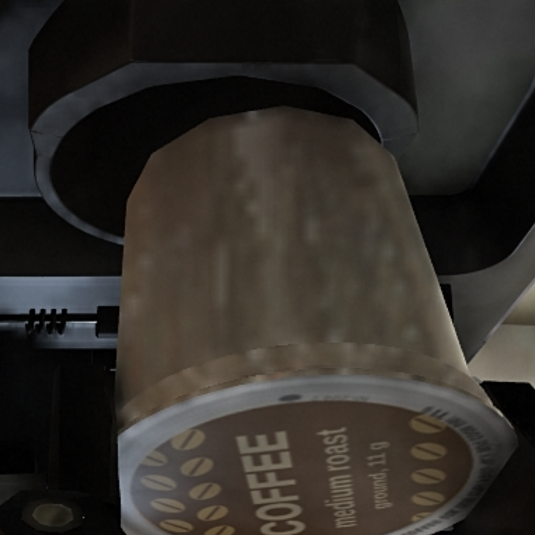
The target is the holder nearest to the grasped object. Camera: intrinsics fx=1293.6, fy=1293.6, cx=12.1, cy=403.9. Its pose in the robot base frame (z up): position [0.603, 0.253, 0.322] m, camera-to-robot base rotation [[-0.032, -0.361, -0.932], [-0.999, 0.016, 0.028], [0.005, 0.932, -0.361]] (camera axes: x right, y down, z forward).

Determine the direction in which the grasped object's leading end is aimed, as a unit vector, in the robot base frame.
[-0.14, 0.01, -0.99]

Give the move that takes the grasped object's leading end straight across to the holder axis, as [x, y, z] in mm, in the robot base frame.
[-2.8, 5.9, 0.0]

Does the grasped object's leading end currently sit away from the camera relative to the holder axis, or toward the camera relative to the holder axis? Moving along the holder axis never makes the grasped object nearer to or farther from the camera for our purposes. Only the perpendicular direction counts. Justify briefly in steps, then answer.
Leading end at (260, 195), holder at (213, 168)
Gap along the axis ≈ 6.1 mm
Pushed straight in, it lands at (257, 157)
Its miss has a component of 6.8 px toward the camera
Scale that way ≈ 3.73 px/mm
Offset = 6.8 / 3.73 = 1.8 mm
Answer: Toward

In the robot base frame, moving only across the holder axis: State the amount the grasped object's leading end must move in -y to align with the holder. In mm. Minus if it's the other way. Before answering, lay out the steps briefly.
Move right ≈ -6.2 mm, along [0.17, -0.99, 0.00]
Move away from the camera ≈ 1.8 mm, along [-0.99, -0.17, 0.00]
y: -6.2 × -0.99 + 1.8 × -0.17 = 5.8 mm
Answer: -5.8

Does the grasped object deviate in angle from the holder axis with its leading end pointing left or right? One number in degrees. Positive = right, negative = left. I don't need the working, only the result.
-2

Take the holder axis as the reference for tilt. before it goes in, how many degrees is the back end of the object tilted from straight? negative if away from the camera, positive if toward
+8°

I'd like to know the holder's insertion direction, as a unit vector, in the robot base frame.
[0.00, 0.00, -1.00]

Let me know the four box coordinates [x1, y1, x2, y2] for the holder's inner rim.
[51, 73, 378, 245]

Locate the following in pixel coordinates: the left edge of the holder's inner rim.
(53, 186)

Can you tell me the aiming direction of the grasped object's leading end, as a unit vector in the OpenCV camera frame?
[-0.01, -0.87, 0.49]

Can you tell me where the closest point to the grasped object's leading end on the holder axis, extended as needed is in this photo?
(215, 206)

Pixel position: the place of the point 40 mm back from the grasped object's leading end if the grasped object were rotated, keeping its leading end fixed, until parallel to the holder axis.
(284, 470)
